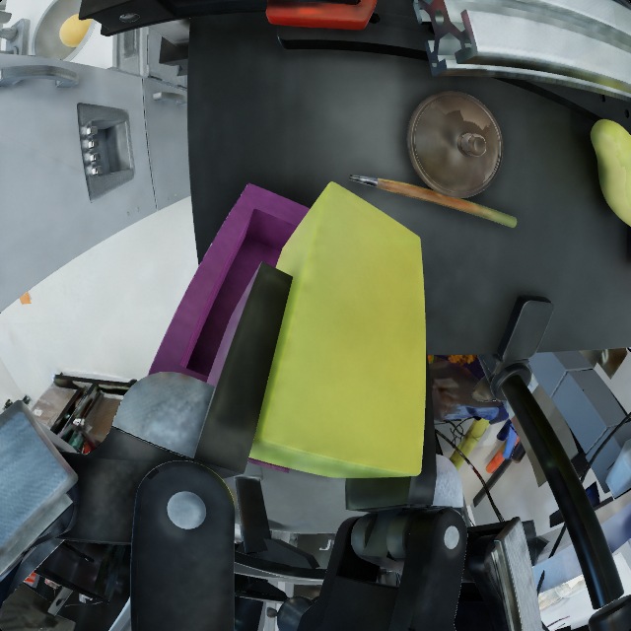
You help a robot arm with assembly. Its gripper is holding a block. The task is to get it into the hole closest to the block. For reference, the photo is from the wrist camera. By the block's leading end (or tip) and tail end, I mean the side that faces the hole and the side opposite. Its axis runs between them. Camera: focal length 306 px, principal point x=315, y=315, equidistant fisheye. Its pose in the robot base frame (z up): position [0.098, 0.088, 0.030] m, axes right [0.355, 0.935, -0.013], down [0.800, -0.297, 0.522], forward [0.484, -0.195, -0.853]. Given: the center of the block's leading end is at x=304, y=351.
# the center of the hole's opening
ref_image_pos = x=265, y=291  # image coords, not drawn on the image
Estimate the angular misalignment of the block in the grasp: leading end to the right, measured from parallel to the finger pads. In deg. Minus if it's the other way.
-1
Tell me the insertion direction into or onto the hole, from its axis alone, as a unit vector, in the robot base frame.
[0.59, -0.62, -0.51]
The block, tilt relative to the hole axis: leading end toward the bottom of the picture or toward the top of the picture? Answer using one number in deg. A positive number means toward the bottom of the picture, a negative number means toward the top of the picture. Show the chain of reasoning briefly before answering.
Leading end at x=304, y=351
20 mm back along its center line: x=346, y=320
If it were straight, that would be at x=335, y=324
The difference has a component of 5.4 px toward the top of the picture
At about 4.37 px/mm, that's 5.4 / 4.37 = 1.2 mm
Its tail end leans asin(1.2 / 20) = 3° that way, so its leading end points toward the bottom of the picture
Final answer: 3
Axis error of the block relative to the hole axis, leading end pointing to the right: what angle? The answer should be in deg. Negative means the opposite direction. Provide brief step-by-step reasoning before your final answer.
Leading end at x=304, y=351
20 mm back along its center line: x=346, y=320
If it were straight, that would be at x=335, y=324
The difference has a component of 11.1 px to the right
At about 4.33 px/mm, that's 11.1 / 4.33 = 2.6 mm
Its tail end leans asin(2.6 / 20) = 7° that way, so its leading end points to the left
Final answer: -7
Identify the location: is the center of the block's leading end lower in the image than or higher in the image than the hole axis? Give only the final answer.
Lower
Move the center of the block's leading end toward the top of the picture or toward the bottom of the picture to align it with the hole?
Up
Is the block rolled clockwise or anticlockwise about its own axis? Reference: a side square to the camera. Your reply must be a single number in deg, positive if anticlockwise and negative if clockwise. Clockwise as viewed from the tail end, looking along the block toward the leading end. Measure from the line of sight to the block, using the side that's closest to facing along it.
36
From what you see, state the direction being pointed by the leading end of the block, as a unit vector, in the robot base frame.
[0.54, -0.72, -0.43]
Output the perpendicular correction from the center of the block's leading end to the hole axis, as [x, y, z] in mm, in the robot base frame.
[-16.9, -3.9, -14.8]
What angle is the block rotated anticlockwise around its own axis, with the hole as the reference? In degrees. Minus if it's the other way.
1
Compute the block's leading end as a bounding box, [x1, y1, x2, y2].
[217, 247, 360, 478]
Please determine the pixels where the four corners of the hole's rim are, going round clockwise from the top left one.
x=254, y=208, x=329, y=240, x=283, y=403, x=178, y=365
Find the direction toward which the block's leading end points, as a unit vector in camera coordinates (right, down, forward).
[-0.48, 0.42, 0.77]
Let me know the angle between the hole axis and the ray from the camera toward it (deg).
30
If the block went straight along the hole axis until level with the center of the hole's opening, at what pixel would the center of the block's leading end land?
x=294, y=359
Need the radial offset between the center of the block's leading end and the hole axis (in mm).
22.8
